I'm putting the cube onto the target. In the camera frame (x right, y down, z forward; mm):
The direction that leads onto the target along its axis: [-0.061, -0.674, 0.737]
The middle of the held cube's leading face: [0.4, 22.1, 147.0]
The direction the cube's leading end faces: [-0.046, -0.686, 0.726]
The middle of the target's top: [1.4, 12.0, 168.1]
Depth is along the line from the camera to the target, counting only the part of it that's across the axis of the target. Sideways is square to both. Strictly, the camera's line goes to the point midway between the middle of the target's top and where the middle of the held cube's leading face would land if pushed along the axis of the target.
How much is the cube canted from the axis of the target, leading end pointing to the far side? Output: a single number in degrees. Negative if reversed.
-1

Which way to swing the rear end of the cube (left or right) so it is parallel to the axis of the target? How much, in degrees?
1° right

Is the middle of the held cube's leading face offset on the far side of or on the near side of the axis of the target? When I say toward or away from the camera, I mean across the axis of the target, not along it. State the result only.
near side

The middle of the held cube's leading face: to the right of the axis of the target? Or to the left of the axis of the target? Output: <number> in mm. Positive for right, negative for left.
-2
